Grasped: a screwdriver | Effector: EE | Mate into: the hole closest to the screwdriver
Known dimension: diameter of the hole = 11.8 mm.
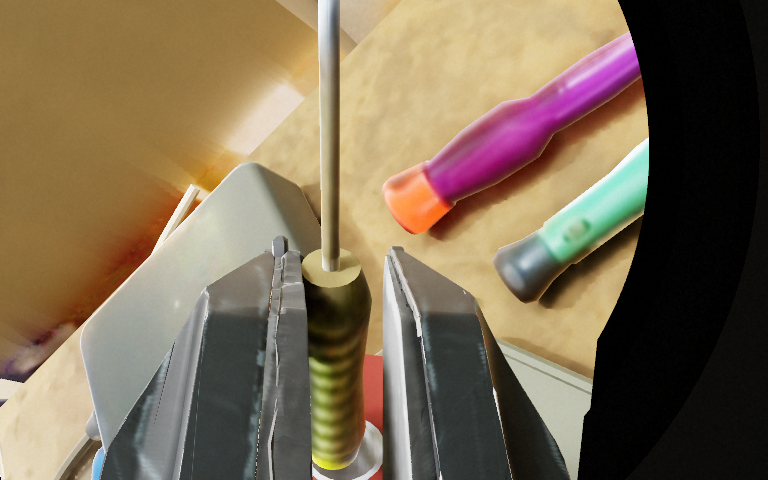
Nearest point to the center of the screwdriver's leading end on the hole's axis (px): (343, 447)
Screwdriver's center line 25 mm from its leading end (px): (332, 345)
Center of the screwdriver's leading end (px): (333, 449)
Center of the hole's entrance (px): (343, 449)
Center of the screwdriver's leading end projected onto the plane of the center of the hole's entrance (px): (333, 450)
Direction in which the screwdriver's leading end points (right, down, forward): [-0.03, 0.76, 0.65]

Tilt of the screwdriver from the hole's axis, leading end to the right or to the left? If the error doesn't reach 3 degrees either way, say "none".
none
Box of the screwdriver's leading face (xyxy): [307, 427, 359, 471]

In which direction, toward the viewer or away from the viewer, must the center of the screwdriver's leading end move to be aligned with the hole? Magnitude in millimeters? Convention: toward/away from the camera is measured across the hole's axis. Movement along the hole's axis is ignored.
0.1 mm away
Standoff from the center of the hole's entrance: 0.5 mm
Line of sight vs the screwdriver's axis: 36 degrees
